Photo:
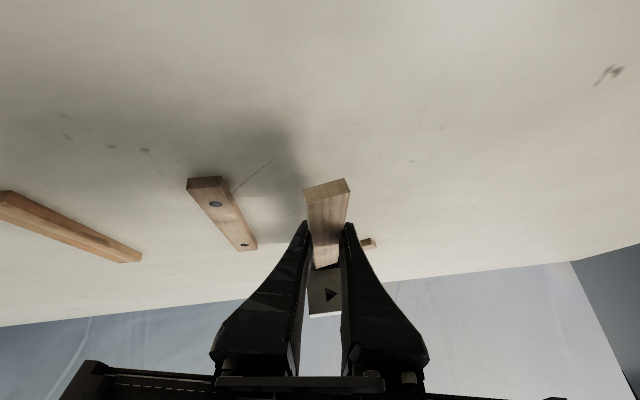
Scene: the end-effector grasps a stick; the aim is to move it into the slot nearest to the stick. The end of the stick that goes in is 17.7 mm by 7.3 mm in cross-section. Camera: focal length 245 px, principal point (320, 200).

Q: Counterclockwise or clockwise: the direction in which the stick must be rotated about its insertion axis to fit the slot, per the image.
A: clockwise

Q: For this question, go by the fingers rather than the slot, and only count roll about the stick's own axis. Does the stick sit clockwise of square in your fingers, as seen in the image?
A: No
